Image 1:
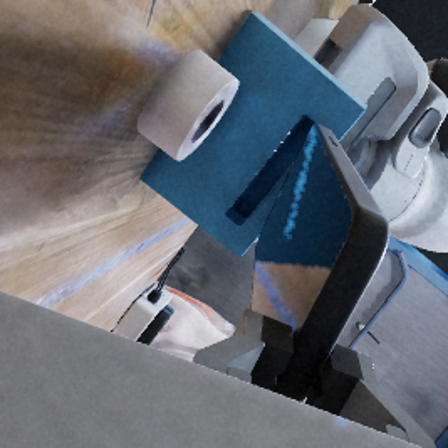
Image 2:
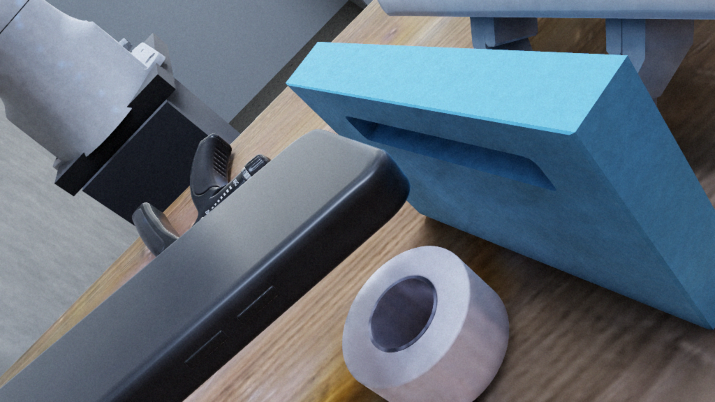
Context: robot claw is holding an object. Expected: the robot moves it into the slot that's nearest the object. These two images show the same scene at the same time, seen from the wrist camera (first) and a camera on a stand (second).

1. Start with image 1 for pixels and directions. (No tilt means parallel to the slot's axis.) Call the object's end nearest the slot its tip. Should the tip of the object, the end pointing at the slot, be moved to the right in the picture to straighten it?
Yes
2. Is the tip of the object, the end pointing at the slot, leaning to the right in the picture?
No
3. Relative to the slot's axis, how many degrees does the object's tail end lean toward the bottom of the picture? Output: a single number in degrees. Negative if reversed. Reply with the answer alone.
-2
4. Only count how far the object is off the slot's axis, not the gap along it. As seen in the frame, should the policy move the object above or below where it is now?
Above
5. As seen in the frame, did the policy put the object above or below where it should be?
Below
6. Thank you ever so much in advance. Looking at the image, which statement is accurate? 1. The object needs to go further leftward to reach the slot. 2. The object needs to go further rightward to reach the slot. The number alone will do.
1
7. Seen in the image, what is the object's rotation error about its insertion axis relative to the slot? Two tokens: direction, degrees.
anticlockwise 13
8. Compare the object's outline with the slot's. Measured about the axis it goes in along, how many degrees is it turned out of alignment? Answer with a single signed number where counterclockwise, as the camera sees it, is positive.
+13 degrees
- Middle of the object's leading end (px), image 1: (291, 187)
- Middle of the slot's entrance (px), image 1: (270, 173)
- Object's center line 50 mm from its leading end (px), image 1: (295, 215)
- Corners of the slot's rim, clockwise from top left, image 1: (304, 113), (321, 128), (240, 227), (224, 214)
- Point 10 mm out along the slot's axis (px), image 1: (266, 178)
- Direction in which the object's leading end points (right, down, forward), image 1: [-0.06, -0.32, 0.94]
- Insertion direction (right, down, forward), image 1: [0.16, -0.35, 0.92]
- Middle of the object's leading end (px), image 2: (358, 149)
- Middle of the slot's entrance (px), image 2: (432, 147)
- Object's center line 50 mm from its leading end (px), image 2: (220, 267)
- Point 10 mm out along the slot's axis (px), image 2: (412, 174)
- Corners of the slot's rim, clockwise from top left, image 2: (342, 115), (532, 158), (559, 192), (366, 139)
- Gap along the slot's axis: 14 mm
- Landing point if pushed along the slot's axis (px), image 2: (387, 111)
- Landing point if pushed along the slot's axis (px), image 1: (295, 180)
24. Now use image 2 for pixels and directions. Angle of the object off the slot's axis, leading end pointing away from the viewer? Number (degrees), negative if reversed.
-3
